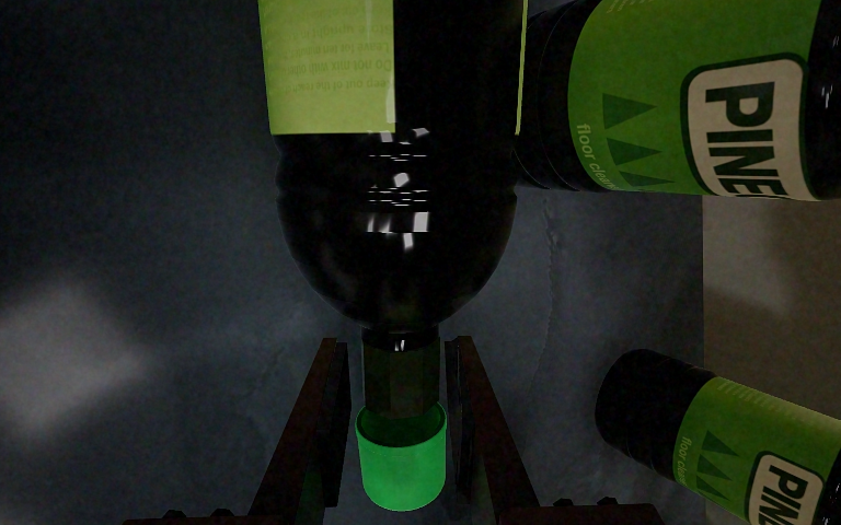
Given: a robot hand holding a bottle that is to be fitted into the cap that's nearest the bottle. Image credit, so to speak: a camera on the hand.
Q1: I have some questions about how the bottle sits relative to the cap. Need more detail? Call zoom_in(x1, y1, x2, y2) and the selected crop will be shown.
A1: zoom_in(230, 70, 640, 480)
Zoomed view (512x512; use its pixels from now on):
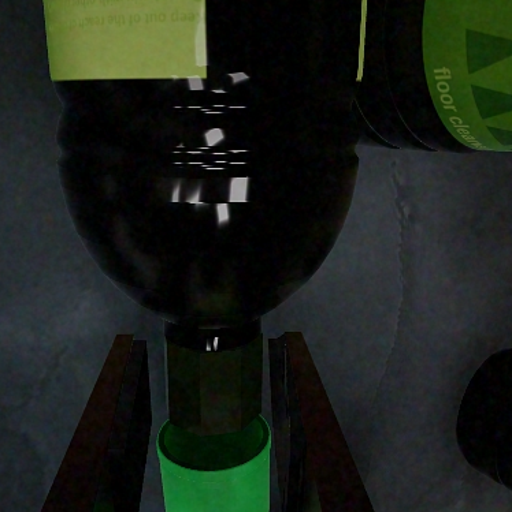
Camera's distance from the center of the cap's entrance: 15.5 cm
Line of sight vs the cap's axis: 55°
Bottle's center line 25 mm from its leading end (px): (211, 316)
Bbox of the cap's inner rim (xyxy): [164, 406, 263, 466]
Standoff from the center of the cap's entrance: 10.2 mm
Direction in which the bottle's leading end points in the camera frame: [0.00, 0.97, 0.26]
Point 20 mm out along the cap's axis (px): (210, 366)
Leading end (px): (213, 407)
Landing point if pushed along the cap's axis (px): (214, 441)
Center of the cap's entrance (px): (213, 433)
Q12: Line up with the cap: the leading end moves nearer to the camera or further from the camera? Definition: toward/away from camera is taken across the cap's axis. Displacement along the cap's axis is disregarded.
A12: Further
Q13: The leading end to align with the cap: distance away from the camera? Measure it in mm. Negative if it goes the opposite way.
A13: 3.4
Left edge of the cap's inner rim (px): (163, 437)
